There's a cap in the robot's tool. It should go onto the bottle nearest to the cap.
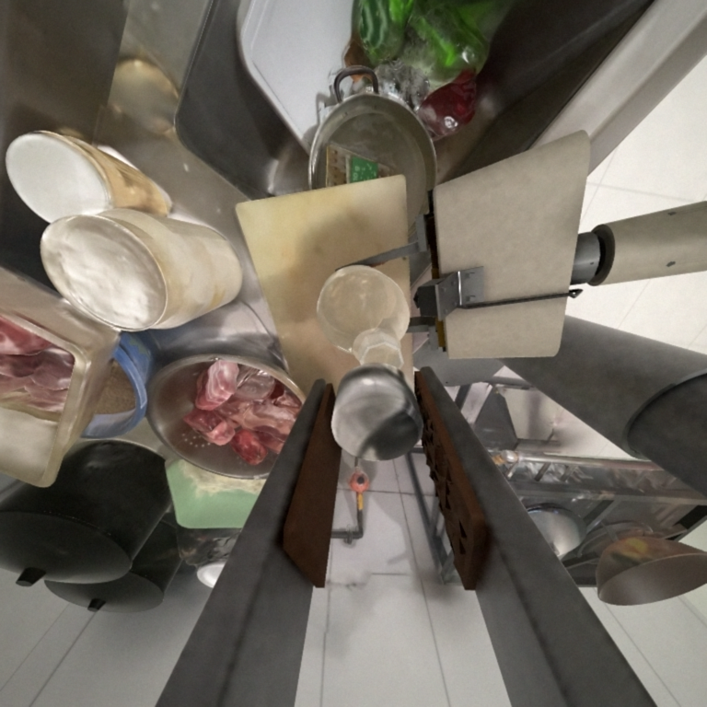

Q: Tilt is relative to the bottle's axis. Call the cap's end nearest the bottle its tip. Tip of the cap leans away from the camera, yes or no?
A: No
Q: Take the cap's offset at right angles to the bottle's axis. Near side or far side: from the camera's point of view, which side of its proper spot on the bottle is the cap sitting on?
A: Near side
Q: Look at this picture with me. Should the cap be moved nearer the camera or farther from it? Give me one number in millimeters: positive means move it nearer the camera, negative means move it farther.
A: -6.0 mm
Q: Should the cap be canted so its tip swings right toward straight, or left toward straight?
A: Left
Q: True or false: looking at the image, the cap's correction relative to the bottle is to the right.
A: True
